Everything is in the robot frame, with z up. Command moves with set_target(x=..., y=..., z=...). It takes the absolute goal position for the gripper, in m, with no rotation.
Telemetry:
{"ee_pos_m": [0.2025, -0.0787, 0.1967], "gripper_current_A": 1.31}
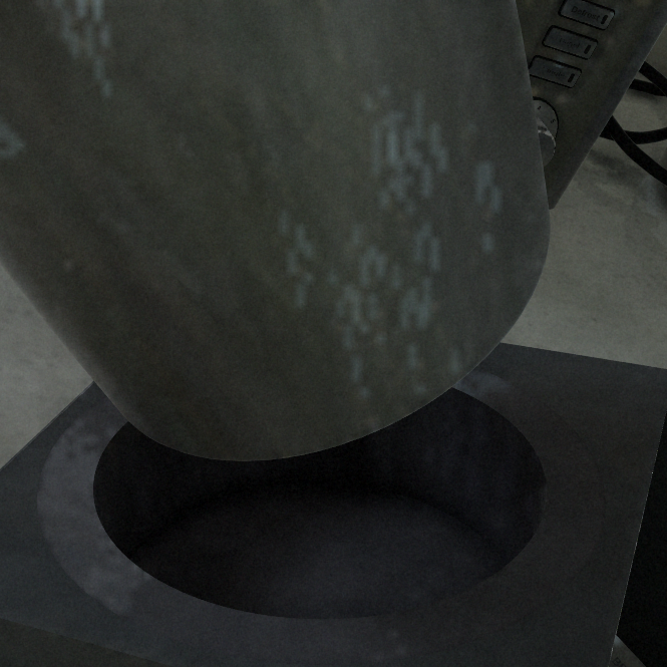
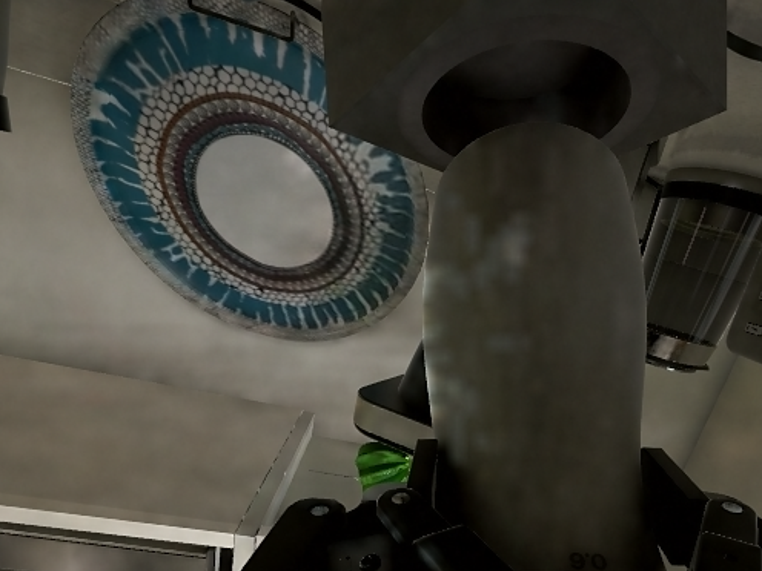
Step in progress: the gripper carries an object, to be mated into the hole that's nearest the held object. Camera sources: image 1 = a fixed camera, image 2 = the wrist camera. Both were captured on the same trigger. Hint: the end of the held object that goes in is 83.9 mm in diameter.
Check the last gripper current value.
1.31 A
